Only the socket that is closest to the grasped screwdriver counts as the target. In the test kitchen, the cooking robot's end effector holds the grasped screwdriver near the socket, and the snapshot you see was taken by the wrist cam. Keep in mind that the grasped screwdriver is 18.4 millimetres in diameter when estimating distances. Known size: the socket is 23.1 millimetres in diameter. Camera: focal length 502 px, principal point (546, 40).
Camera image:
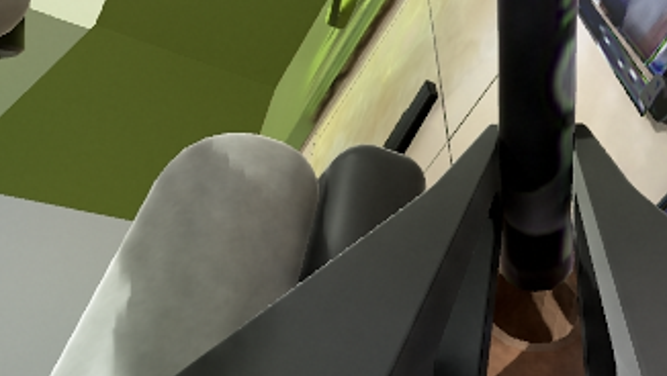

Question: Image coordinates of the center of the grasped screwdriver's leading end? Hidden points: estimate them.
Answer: (536, 263)
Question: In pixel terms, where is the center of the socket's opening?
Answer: (532, 301)
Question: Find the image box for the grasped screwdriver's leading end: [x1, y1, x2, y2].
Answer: [499, 235, 572, 295]
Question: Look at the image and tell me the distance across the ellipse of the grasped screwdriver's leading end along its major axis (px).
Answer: 73
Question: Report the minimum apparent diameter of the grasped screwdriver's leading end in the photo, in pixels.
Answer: 60
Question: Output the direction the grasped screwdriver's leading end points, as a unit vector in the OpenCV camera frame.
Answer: [-0.01, 0.91, 0.42]
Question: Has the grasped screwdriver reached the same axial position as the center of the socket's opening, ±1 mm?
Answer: no
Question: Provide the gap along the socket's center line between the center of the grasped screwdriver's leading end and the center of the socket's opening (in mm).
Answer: 8.2
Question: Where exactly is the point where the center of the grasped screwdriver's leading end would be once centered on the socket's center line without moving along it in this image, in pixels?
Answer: (537, 274)
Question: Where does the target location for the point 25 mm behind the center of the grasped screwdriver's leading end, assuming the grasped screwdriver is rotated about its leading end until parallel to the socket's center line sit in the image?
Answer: (554, 175)
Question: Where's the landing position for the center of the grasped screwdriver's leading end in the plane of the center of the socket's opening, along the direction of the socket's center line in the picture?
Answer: (531, 289)
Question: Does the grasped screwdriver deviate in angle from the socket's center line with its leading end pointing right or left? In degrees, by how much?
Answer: 8 deg right
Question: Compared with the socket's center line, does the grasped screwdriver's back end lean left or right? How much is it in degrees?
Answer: 8 deg left
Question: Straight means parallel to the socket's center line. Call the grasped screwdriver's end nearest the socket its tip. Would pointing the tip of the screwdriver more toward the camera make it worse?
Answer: No
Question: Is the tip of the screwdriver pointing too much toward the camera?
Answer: No
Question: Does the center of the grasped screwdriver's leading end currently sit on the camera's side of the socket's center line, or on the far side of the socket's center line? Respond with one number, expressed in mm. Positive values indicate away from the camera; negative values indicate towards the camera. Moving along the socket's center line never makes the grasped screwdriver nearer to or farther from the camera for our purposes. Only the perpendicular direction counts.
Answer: +3.7
